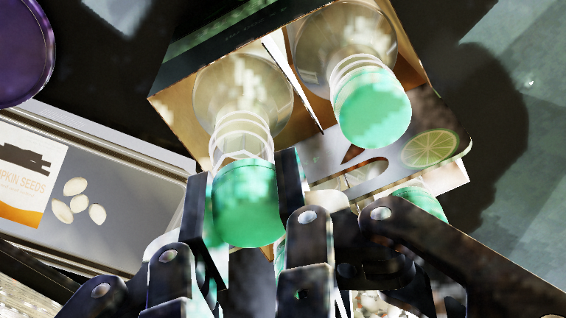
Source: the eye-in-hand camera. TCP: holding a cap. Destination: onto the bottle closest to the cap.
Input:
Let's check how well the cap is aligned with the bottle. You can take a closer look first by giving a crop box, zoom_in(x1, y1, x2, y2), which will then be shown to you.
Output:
zoom_in(150, 110, 300, 260)
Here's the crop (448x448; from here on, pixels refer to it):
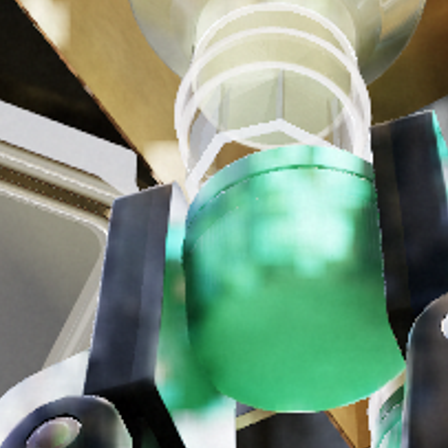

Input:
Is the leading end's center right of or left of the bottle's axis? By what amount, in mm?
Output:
Right, 3.0 mm

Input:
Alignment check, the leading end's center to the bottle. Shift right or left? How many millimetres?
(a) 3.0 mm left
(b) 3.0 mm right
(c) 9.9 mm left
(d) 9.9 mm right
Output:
a
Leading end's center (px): (295, 225)

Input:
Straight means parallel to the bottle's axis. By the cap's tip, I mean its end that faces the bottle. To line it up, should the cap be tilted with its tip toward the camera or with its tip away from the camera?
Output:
Tilt it 12.1° with its tip away from the camera.

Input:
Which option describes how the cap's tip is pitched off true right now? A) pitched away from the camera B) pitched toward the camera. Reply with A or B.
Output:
B
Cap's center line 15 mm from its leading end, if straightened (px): (294, 303)
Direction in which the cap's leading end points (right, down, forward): [-0.12, -0.67, 0.73]
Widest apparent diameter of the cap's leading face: 222 px
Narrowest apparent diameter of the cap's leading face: 155 px
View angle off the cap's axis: 45.5 deg

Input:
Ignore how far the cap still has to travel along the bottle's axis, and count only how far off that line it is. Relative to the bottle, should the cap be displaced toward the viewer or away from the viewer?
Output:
Away from the viewer

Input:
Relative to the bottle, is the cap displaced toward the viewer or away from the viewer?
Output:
Toward the viewer
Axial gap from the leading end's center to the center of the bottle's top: 13.5 mm
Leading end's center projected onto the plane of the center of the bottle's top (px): (296, 164)
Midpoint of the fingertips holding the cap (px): (300, 218)
